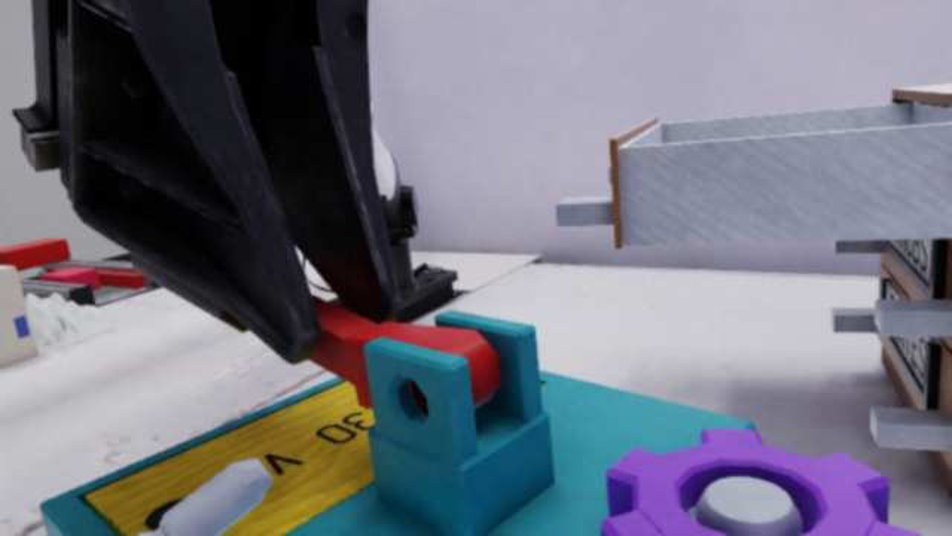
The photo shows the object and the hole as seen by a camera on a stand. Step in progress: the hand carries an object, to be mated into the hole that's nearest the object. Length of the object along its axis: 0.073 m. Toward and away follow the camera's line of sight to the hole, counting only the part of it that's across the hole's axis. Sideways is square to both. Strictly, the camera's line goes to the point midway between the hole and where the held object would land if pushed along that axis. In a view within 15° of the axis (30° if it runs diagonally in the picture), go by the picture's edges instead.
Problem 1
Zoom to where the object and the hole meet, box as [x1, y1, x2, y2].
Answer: [140, 146, 530, 536]
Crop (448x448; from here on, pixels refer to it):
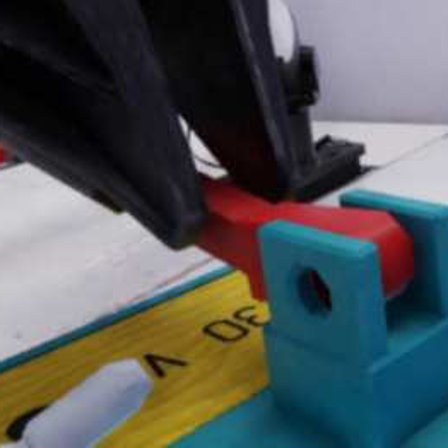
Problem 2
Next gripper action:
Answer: Tilt the object's tail end 12 deg toward the top of the picture and 20 deg to the near side, pivoting on its leading end. Shift the object 1.0 mm toward the bottom of the picture. Then slide it straight in.
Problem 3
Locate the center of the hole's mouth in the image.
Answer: [309, 295]
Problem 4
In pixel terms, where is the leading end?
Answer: [143, 370]
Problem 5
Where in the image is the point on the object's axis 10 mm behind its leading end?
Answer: [86, 414]
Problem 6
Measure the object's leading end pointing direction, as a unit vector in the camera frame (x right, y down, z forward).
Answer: [0.73, -0.54, 0.41]
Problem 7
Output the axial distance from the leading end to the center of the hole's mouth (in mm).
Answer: 33.1
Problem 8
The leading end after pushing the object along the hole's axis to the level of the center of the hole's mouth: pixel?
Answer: [306, 290]
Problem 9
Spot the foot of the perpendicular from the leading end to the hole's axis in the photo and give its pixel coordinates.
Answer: [146, 376]
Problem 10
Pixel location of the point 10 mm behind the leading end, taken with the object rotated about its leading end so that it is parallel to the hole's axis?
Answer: [82, 400]
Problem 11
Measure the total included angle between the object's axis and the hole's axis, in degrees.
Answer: 23
